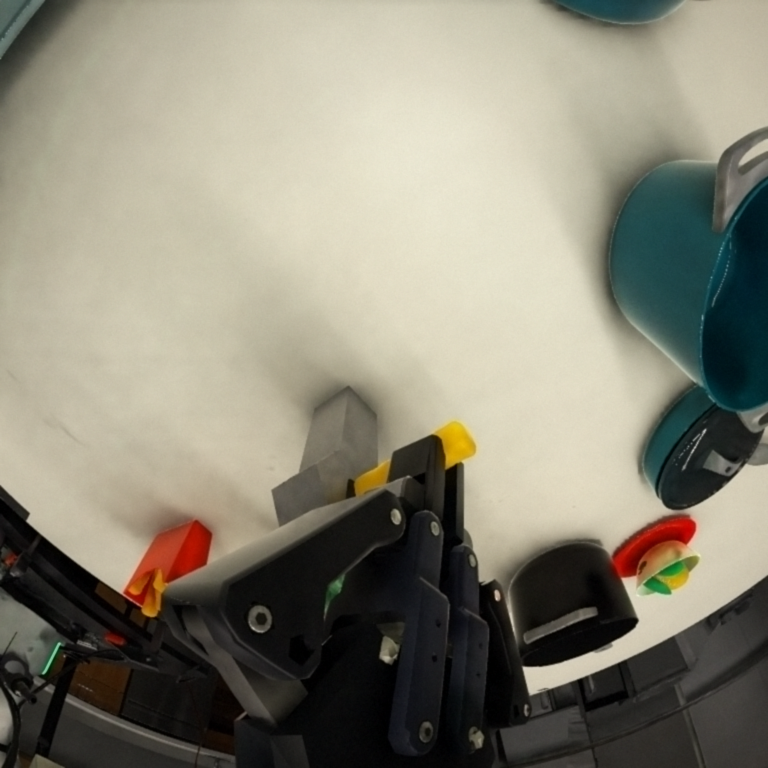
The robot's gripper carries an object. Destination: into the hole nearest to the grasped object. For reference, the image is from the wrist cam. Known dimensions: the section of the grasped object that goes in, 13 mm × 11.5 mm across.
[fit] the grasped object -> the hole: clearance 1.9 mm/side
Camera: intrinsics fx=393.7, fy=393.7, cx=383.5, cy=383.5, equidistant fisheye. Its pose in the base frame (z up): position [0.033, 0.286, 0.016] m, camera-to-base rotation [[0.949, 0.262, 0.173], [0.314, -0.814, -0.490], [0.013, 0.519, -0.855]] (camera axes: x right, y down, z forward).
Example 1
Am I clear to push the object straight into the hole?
No. Twist the object 17.0° clockwise, as seen from its tail end. Then slide it straight in.
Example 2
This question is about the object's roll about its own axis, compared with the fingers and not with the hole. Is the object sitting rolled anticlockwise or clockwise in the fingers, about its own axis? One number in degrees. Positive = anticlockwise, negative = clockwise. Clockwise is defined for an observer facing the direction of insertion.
18.2
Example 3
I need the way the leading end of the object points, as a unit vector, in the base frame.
[-0.56, -0.83, 0.02]
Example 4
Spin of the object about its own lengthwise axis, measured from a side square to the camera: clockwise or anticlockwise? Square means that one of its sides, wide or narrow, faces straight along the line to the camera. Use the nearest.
Clockwise
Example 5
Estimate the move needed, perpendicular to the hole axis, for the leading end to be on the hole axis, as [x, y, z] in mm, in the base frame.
[0.3, -0.2, 0.5]
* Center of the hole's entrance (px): [358, 499]
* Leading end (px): [360, 496]
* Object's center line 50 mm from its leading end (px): [463, 437]
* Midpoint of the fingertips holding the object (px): [430, 456]
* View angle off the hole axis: 60.4°
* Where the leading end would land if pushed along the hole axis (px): [357, 498]
